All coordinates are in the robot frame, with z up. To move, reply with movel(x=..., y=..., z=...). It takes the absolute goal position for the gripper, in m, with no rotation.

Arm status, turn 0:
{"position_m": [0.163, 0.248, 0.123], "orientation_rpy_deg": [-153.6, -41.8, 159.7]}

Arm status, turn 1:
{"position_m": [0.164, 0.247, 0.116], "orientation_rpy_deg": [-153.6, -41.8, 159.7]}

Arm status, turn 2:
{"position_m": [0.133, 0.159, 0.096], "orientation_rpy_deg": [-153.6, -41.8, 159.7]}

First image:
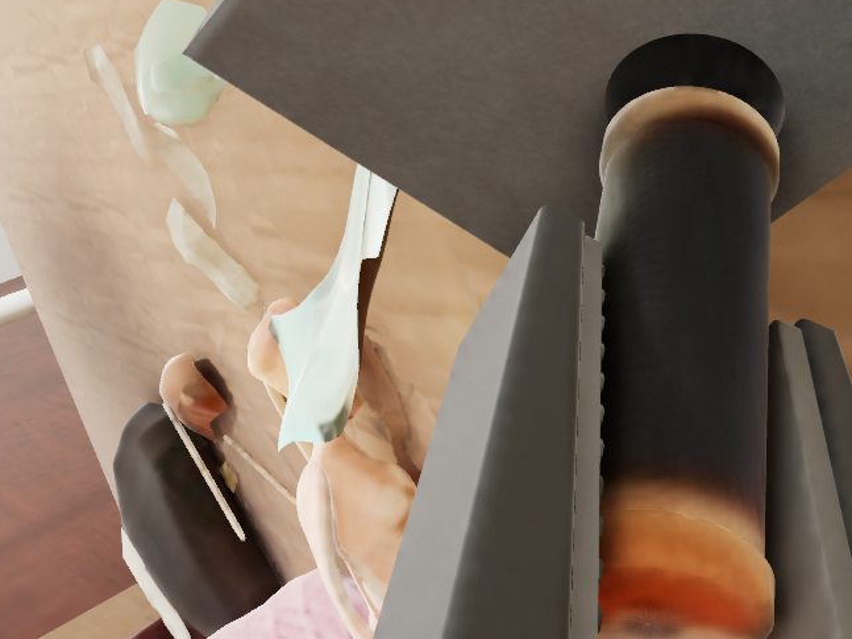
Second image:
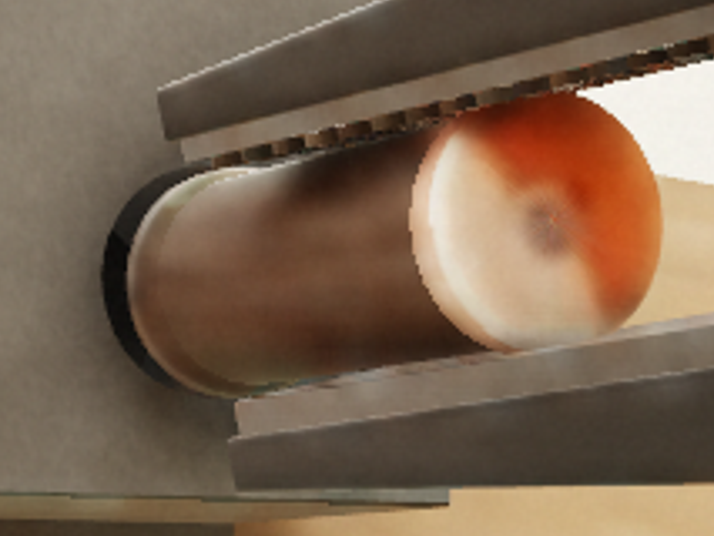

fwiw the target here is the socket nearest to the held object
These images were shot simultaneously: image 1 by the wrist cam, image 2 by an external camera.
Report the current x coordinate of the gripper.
0.133

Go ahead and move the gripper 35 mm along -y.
movel(x=0.133, y=0.124, z=0.096)
